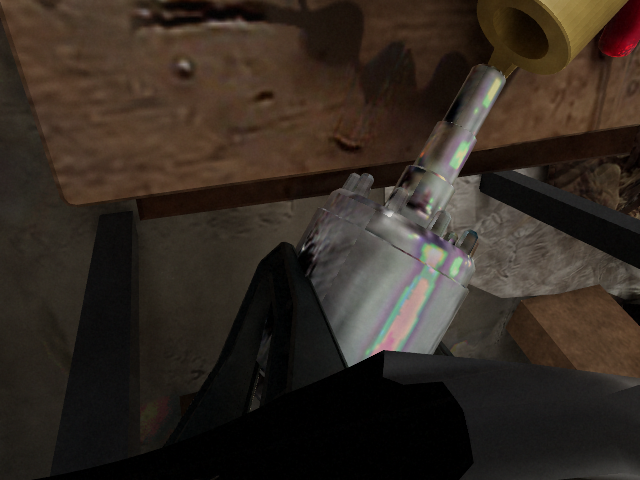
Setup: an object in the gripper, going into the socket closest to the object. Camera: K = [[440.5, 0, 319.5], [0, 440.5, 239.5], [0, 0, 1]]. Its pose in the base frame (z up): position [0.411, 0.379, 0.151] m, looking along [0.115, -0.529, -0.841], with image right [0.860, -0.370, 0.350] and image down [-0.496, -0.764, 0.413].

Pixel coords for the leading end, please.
x=490, y=73

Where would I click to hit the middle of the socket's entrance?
x=519, y=34

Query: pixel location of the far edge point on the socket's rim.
x=507, y=47

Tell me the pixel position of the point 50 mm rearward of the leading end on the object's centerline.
x=411, y=212

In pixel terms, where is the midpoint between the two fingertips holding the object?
x=342, y=287

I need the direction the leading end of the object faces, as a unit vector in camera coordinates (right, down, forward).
[0.49, -0.87, -0.04]

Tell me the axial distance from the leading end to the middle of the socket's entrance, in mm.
10 mm

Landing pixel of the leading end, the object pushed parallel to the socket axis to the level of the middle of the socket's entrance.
x=512, y=48

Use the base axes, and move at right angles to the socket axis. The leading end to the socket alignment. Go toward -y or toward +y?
+y

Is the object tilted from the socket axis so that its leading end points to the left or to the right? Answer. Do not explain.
left

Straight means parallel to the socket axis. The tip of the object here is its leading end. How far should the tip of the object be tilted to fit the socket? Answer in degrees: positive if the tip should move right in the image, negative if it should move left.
+14°

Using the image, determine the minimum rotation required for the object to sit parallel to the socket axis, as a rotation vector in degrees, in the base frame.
[3, -9, -10]

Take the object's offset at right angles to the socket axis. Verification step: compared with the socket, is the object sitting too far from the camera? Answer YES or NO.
YES

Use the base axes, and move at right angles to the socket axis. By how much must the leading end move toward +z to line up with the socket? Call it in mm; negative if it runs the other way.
6

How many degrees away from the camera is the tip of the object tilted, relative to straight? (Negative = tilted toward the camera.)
2°

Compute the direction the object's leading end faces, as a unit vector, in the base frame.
[0.85, 0.51, -0.16]
